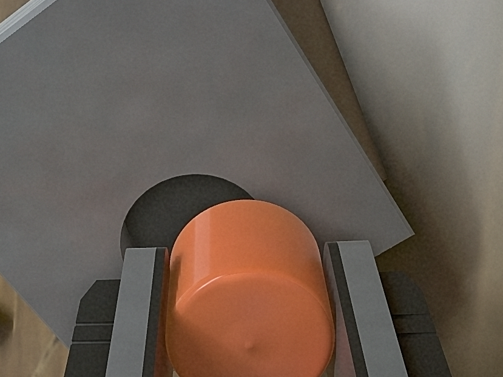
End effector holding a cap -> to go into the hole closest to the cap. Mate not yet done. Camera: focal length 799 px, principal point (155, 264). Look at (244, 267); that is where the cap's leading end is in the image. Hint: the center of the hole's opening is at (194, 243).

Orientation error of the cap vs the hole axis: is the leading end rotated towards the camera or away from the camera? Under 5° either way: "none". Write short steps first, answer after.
If it were straight, the cap would be seen about 29° from end-on
It's seen about 29° from end-on
Its back end leans 29 - 29 = 0°
Answer: none

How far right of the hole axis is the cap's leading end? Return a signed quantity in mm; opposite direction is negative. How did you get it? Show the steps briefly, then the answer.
Leading end at (244, 267), hole at (194, 243)
Gap along the axis ≈ 7.9 mm
Pushed straight in, it lands at (240, 247)
Its miss has a component of 45.2 px right
Scale that way ≈ 5.28 px/mm
Offset = 45.2 / 5.28 = 8.6 mm
Answer: 8.6

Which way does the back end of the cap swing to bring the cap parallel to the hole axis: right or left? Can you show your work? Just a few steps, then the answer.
Leading end at (244, 267)
20 mm back along its center line: (248, 328)
If it were straight, that would be at (255, 327)
The difference has a component of 7.3 px left
At about 6.3 px/mm, that's 7.3 / 6.3 = 1.2 mm
Its back end leans asin(1.2 / 20) = 3° that way, so its leading end points right
Answer: Right

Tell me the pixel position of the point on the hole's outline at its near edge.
(184, 174)

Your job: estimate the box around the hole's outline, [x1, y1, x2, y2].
[120, 174, 269, 307]

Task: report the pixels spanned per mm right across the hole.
5.3

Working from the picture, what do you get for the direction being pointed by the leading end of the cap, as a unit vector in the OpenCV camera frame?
[0.07, -0.48, 0.88]
